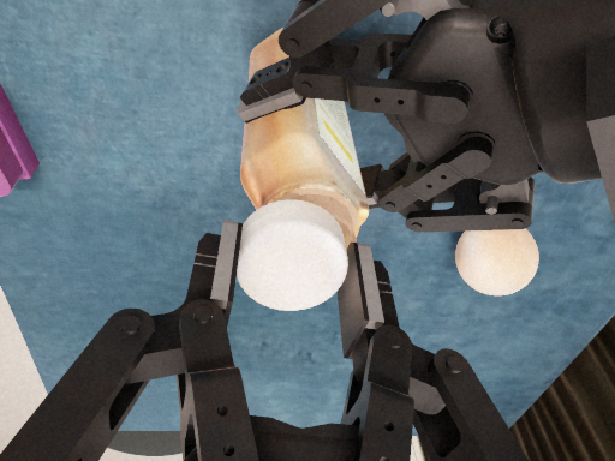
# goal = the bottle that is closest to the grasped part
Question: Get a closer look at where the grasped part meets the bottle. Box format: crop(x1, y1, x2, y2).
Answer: crop(130, 100, 390, 360)
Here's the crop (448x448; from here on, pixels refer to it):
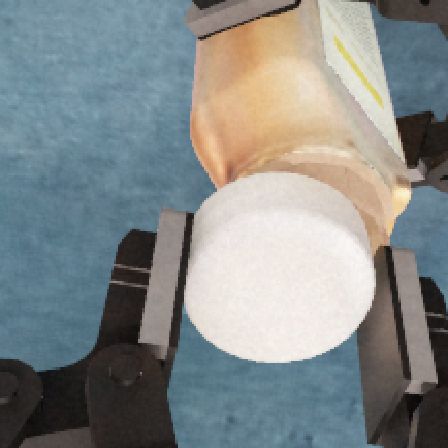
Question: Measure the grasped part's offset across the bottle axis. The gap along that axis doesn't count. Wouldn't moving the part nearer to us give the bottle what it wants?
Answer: No
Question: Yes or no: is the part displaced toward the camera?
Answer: Yes
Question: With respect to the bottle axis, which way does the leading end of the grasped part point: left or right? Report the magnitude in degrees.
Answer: Left, 1°
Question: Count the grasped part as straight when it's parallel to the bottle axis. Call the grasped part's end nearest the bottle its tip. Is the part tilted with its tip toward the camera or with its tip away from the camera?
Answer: It's tilted 8° with its tip away from the camera.
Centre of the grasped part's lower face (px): (276, 250)
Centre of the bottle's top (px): (313, 249)
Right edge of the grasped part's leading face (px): (368, 243)
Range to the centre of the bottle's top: 18.9 cm
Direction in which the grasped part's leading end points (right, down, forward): [-0.07, -0.56, 0.82]
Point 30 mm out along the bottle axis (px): (321, 352)
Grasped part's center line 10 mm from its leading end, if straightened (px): (278, 282)
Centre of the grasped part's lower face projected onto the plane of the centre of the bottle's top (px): (276, 235)
